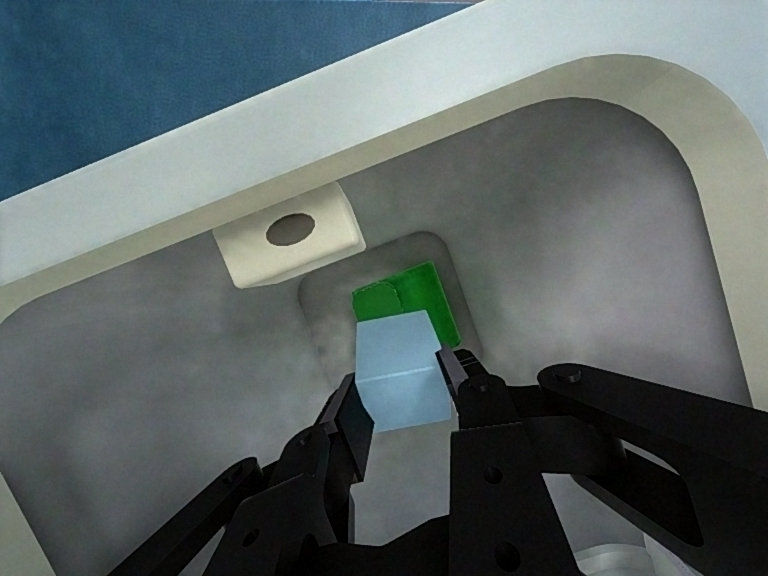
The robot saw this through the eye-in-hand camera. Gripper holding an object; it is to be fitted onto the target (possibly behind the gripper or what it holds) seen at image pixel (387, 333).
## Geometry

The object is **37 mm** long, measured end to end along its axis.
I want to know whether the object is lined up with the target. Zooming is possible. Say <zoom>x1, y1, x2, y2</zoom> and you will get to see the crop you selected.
<zoom>330, 230, 510, 410</zoom>
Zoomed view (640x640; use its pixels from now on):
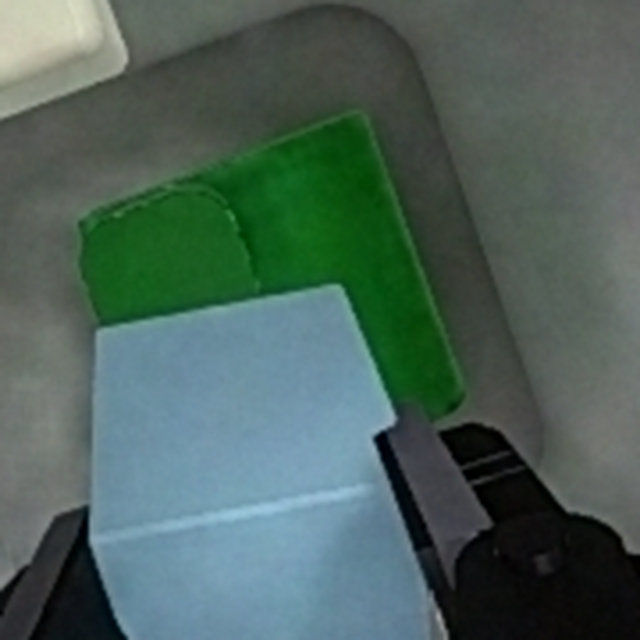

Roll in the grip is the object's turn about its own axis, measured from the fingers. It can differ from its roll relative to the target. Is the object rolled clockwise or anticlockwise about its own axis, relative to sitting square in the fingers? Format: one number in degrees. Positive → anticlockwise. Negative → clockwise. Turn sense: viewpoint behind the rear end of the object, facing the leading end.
-11

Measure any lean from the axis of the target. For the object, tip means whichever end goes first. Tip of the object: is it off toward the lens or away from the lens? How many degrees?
Toward the lens, 25°

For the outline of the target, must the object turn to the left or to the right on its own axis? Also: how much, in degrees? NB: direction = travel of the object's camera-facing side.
10 degrees left

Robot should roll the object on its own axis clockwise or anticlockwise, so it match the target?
anticlockwise

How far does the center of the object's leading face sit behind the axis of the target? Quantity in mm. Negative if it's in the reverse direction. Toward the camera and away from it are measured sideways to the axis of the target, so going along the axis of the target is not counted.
-0.2

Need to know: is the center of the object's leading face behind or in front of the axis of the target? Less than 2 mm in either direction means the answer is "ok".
ok

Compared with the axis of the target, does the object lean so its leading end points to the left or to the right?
Left

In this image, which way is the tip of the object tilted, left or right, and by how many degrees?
Left, 4 degrees
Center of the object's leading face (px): (235, 395)
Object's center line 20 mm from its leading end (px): (253, 497)
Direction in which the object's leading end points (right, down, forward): [-0.08, -0.49, 0.87]
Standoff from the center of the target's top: 17.1 mm
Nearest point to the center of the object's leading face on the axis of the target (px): (203, 398)
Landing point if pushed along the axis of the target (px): (231, 364)
